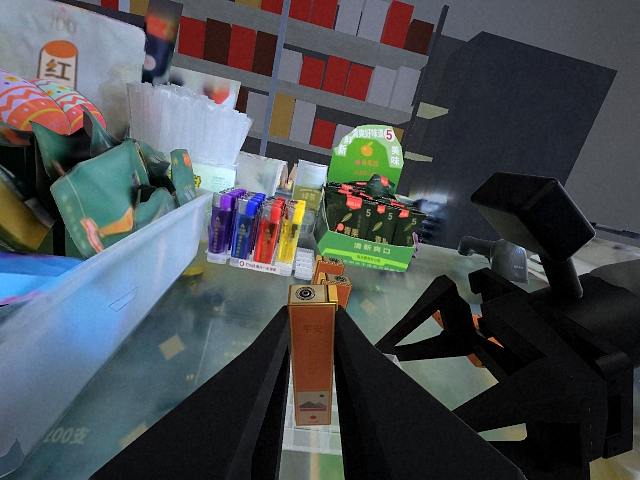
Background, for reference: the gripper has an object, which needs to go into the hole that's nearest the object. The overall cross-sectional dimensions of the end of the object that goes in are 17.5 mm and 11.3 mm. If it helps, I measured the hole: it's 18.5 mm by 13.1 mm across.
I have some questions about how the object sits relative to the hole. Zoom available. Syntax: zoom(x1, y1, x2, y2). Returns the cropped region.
zoom(260, 320, 420, 480)
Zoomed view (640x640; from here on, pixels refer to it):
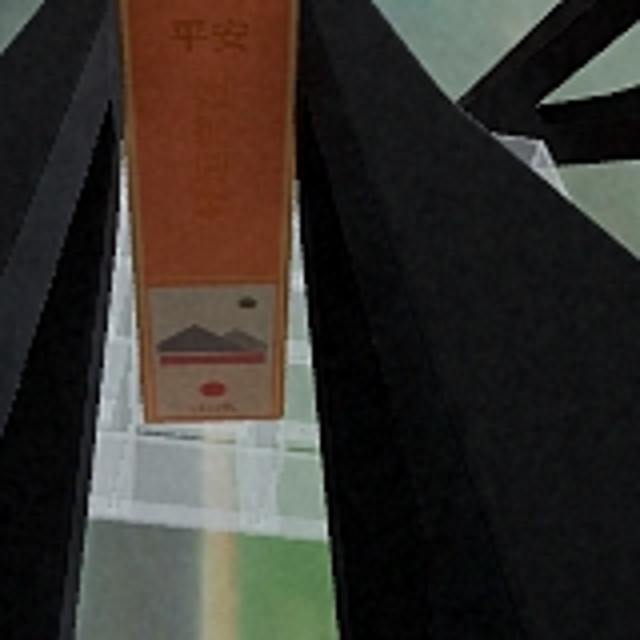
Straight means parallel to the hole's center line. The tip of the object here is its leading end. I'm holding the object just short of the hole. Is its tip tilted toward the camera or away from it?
Away from the camera.
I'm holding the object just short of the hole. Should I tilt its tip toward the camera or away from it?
Toward the camera.
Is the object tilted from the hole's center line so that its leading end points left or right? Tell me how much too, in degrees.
9 degrees right
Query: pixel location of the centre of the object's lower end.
(213, 377)
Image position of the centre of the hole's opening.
(206, 394)
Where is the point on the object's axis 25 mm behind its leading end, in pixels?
(212, 260)
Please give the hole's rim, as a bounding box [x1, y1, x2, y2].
[135, 343, 279, 449]
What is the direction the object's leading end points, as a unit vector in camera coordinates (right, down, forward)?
[-0.01, 0.86, 0.51]
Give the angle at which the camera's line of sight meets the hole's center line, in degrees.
42
